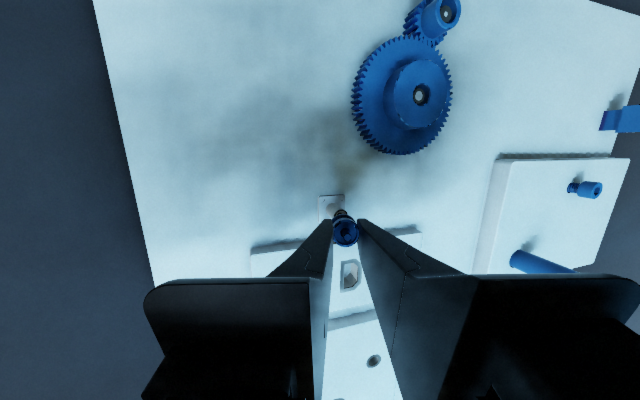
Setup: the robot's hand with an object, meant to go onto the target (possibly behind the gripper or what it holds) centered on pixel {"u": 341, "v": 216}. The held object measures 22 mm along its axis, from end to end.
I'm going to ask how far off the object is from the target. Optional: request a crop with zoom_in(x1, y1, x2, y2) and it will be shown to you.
zoom_in(290, 170, 390, 270)
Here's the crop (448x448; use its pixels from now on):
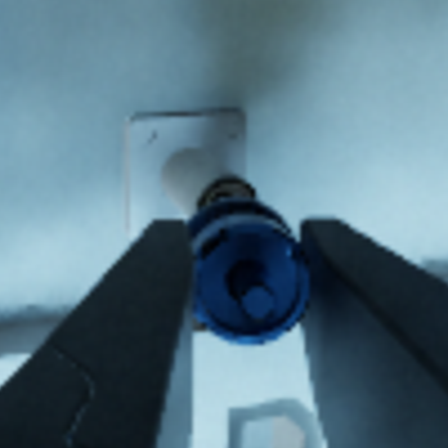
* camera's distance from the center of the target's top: 11.9 cm
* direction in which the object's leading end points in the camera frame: [0.01, -0.09, 1.00]
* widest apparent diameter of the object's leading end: 120 px
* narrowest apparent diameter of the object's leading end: 117 px
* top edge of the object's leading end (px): (236, 195)
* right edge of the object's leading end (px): (295, 252)
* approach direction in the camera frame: [-0.28, -0.24, 0.93]
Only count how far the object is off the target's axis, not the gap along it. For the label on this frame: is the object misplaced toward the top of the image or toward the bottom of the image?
Bottom
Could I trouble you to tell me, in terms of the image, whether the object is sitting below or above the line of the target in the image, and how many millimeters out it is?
Below, 5 mm
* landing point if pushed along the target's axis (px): (227, 247)
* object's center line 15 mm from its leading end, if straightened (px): (288, 304)
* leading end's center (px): (235, 255)
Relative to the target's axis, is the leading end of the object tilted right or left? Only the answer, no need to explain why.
right
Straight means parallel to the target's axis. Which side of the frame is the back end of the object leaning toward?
Left
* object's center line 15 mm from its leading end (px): (249, 284)
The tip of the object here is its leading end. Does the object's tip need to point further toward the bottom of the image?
No
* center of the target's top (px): (228, 209)
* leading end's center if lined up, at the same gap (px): (237, 217)
